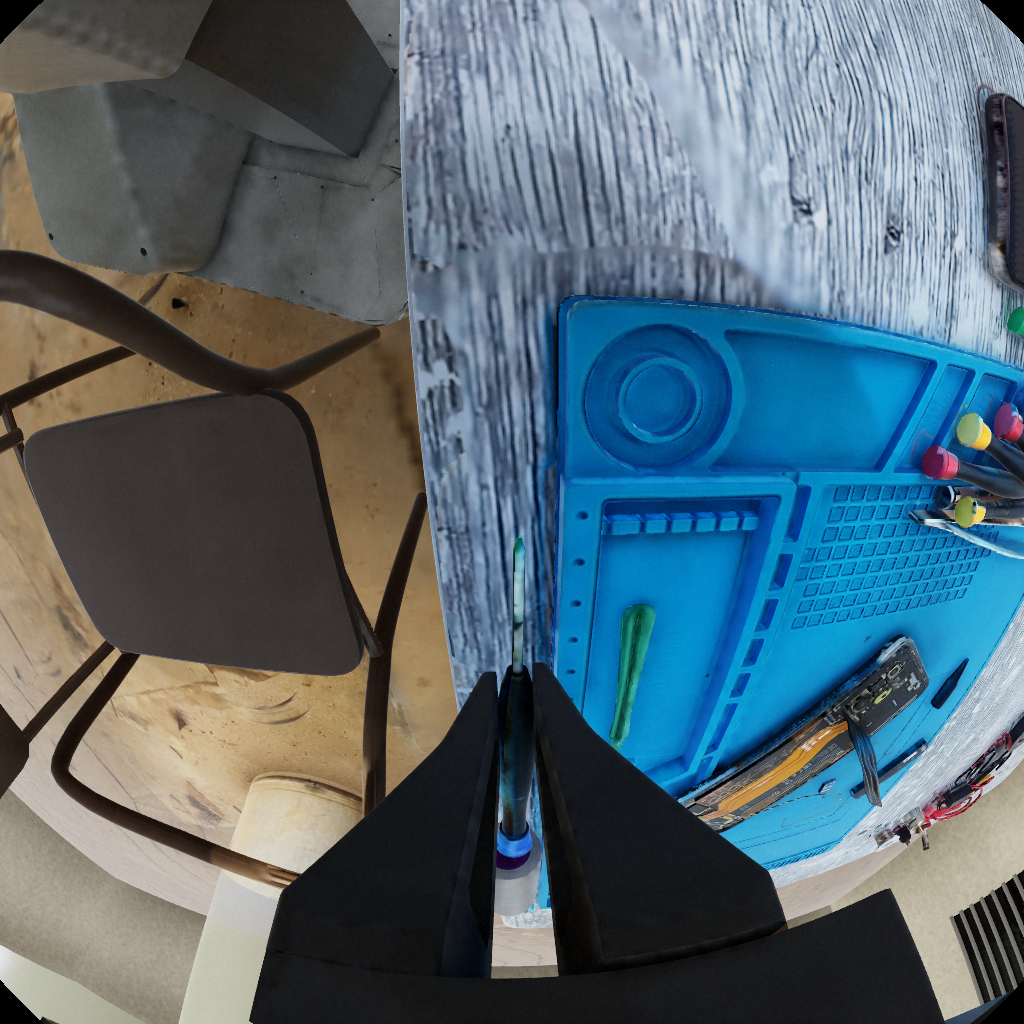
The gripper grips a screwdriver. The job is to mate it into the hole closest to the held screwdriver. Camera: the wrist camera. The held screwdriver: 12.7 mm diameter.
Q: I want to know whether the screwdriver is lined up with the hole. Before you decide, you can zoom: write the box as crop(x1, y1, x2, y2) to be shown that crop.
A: crop(450, 760, 570, 880)
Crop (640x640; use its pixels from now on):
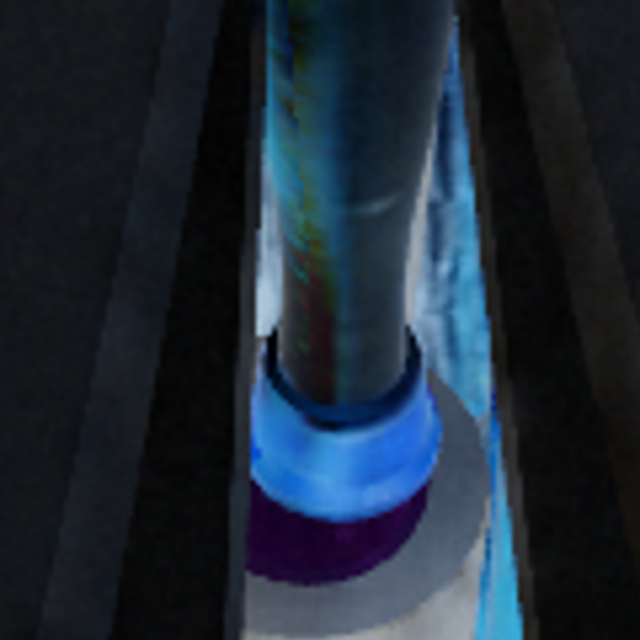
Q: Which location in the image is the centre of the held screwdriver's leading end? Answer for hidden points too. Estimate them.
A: (340, 443)
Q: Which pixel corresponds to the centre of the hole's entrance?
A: (308, 480)
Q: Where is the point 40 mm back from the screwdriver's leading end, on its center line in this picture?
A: (347, 118)
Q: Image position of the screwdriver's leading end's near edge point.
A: (341, 526)
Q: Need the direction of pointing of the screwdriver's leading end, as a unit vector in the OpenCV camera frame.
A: [-0.01, 0.92, 0.39]
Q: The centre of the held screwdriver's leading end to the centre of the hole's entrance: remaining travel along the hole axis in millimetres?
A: 7.6 mm
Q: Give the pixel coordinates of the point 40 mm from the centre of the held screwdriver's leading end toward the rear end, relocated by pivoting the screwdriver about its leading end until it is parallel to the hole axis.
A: (342, 169)
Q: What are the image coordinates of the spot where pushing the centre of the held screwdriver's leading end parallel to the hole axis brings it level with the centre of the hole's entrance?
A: (339, 483)
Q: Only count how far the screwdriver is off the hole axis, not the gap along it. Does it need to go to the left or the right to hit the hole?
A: left
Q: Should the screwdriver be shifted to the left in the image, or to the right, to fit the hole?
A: It should be shifted to the left.
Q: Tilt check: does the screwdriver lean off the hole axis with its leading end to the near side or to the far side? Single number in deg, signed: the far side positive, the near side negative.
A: -5
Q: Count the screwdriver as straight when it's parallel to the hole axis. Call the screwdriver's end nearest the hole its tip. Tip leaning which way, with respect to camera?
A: Toward the camera.
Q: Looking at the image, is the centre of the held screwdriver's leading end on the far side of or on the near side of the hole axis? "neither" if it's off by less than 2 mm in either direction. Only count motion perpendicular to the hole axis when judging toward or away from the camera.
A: neither
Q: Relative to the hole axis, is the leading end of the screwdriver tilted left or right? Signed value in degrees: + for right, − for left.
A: 0
